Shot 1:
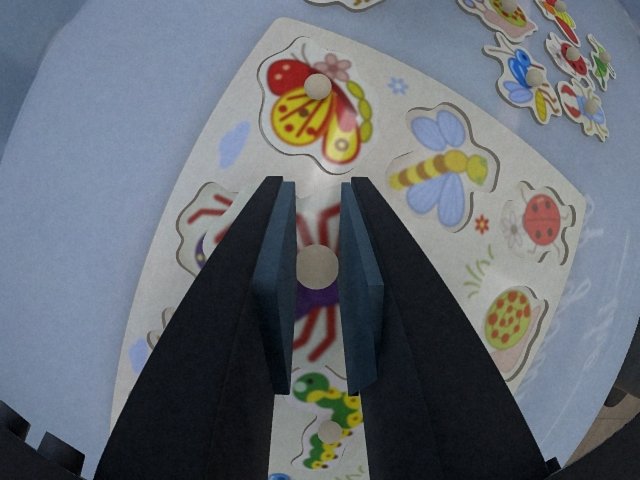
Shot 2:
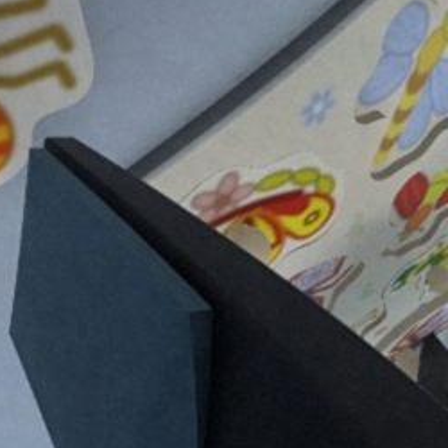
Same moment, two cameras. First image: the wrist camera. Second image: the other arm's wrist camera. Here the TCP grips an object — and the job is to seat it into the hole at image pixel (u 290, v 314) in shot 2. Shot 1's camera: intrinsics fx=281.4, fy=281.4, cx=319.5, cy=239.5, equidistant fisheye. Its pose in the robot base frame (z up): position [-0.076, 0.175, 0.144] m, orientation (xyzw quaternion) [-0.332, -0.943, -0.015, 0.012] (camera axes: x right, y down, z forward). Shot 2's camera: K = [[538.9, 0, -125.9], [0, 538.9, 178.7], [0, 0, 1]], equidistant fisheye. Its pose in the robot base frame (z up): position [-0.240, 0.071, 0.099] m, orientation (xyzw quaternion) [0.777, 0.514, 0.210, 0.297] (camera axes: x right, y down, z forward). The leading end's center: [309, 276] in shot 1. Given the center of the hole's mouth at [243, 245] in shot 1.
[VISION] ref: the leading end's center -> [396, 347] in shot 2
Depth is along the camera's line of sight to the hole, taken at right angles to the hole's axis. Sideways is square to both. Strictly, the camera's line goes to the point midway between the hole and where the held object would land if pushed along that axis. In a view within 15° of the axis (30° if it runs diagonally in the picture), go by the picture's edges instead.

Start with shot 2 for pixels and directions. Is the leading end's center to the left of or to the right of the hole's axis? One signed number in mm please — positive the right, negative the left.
29.9

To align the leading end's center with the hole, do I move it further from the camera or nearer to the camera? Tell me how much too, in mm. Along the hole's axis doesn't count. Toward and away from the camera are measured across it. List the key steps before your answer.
Shot 2: leading end at [396, 347], hole at [290, 314]
Shot 1: leading end at [309, 276], hole at [243, 245]
Let g be the gap along the axis, d the offset away from shot 2's camera, and s the offset to the right in shot 2
s ≈ 29.9 mm
In shot 2 it looks 31.3 mm out along the axis: 0.94 g + 0.34 d - 0.02 s = 31.3
In shot 1 it looks 12.7 mm across the axis (down is positive): 0.86 d + 0.52 s = 12.7
Solving: g = 35.1 mm, d = -3.3 mm
So: further, 3.3 mm

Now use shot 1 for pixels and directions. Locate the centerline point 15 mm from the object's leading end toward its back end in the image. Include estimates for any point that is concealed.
[308, 285]

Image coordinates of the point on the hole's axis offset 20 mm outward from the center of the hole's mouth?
[230, 247]

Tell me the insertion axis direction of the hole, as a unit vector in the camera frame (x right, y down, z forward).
[-0.03, -0.02, 1.00]

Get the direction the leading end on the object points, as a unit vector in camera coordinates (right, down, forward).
[-0.02, -0.03, 1.00]

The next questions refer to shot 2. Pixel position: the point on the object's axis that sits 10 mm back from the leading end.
[408, 372]

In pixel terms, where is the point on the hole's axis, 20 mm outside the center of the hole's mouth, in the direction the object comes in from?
[311, 359]

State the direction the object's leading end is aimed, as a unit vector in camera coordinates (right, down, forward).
[-0.02, -0.69, 0.73]

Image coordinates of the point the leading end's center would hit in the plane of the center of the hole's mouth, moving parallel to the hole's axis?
[352, 266]

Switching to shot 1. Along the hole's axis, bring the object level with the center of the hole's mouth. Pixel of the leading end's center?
[309, 263]

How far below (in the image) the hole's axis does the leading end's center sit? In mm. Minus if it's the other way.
8.1

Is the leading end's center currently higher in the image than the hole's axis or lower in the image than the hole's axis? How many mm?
lower, 8.1 mm
